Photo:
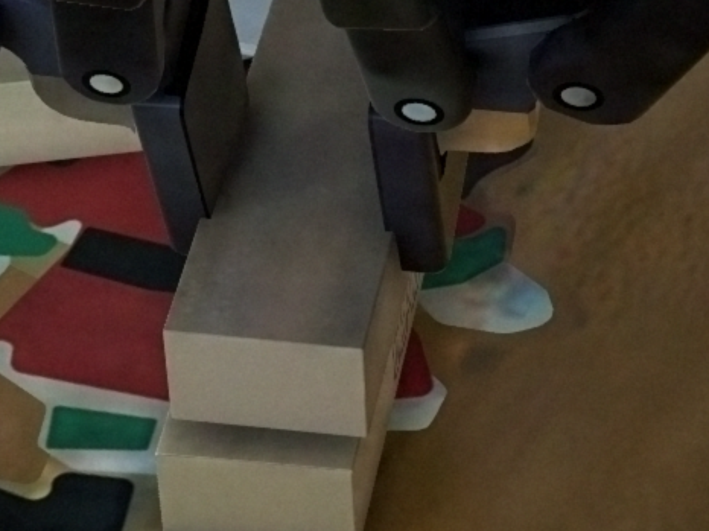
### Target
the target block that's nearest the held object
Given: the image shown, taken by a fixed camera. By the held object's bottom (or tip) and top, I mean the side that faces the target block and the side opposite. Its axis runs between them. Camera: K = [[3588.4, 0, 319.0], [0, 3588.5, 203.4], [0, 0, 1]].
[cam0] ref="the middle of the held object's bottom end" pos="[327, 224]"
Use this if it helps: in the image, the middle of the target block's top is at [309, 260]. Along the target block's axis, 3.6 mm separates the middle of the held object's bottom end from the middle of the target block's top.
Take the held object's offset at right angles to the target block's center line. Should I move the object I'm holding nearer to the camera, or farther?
I should move it nearer.
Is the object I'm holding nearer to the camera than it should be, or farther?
It's farther than it should be.
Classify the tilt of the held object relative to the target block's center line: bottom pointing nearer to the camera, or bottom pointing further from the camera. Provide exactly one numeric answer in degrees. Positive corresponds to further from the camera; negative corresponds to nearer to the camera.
+1
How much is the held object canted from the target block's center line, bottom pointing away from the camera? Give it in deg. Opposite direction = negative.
+1
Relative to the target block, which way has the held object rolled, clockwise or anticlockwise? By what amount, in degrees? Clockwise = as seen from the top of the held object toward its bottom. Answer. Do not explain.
Clockwise, 1°
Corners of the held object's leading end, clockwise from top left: [292, 37], [467, 50], [368, 439], [170, 420]
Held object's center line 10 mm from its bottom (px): [324, 163]
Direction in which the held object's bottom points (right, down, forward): [0.05, 0.77, 0.64]
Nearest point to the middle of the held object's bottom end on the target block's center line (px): [307, 239]
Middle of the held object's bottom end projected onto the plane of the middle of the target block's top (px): [329, 246]
